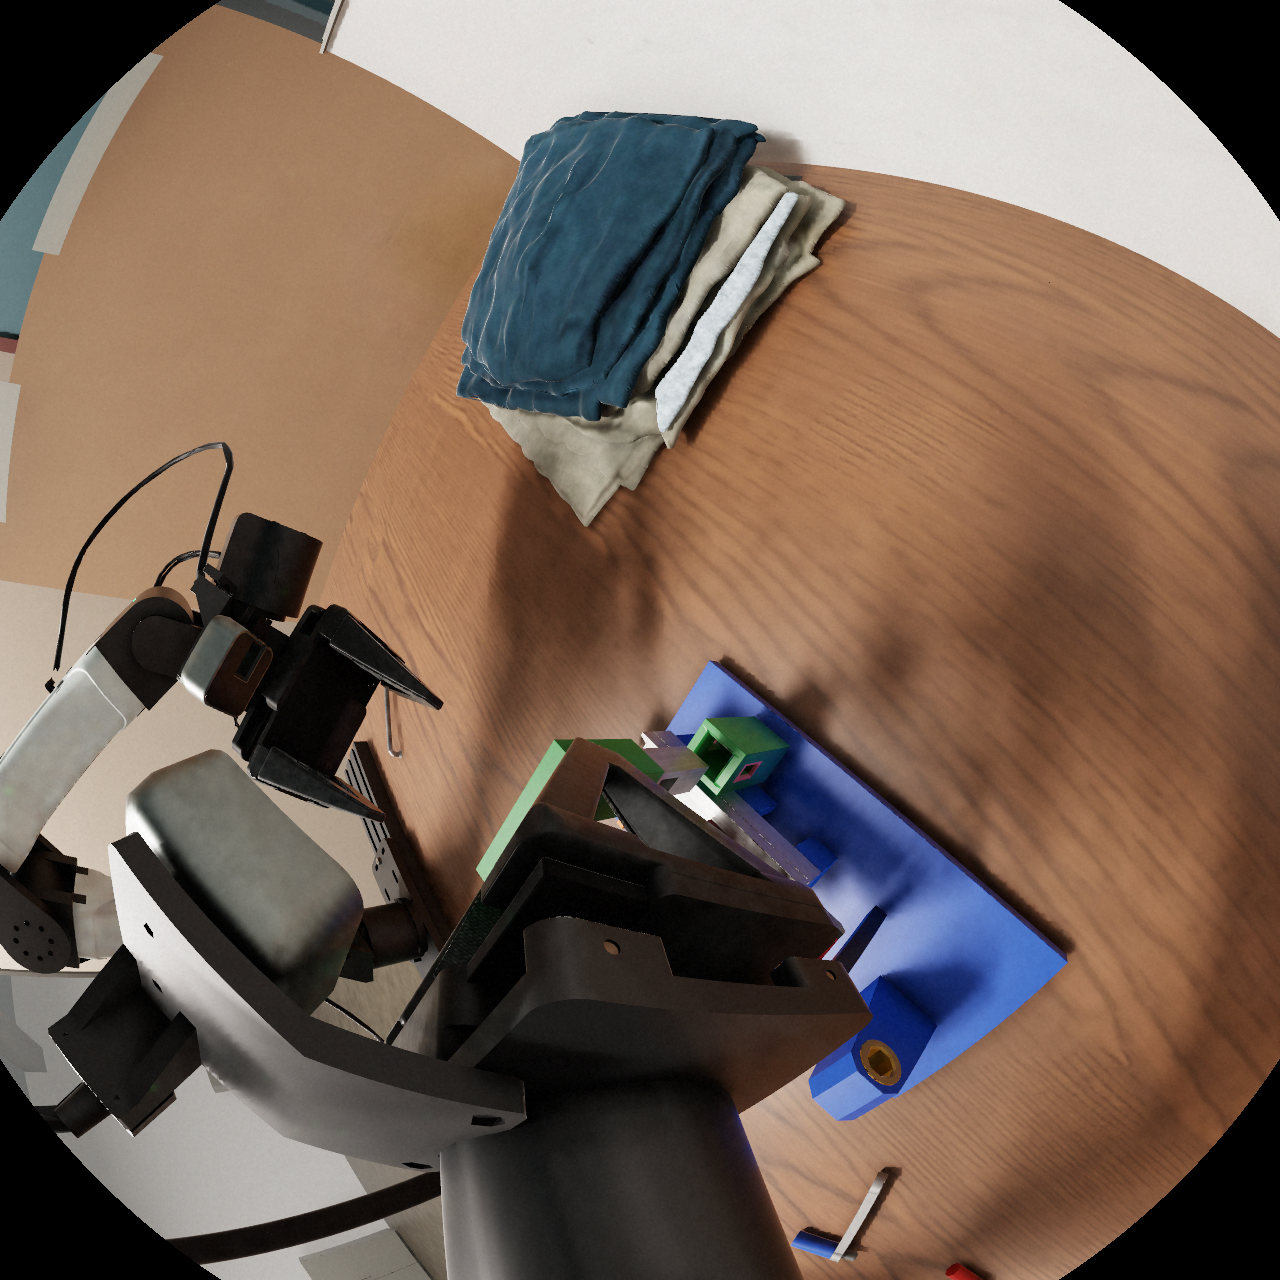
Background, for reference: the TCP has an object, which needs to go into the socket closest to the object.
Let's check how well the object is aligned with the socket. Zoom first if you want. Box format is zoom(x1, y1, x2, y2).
zoom(600, 690, 740, 830)
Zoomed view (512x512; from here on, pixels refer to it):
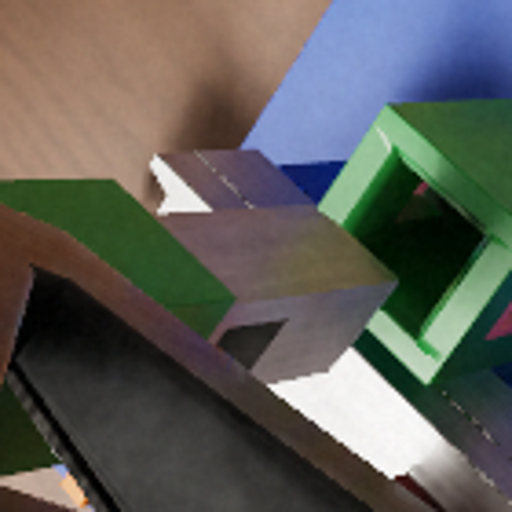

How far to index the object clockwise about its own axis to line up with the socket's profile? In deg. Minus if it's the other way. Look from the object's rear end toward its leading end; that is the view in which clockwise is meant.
0

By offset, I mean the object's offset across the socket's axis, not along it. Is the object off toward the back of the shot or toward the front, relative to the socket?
Toward the back

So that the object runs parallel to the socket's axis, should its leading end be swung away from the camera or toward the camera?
toward

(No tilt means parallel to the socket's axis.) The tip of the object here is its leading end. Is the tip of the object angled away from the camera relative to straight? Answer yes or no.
yes

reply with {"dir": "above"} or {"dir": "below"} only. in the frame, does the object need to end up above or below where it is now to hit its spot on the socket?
{"dir": "above"}

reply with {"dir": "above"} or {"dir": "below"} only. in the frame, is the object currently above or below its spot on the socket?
{"dir": "below"}
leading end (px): (342, 285)
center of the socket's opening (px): (406, 244)
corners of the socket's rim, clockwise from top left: (395, 150), (489, 235), (416, 338), (327, 252)
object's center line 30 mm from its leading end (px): (207, 303)
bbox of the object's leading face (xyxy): [281, 216, 405, 355]
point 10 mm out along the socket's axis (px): (362, 251)
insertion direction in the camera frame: [0.62, 0.10, 0.78]
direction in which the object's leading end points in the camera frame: [0.55, 0.14, 0.82]
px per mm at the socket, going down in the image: 8.2
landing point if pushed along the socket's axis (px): (399, 275)
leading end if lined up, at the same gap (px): (349, 253)
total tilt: 6 degrees
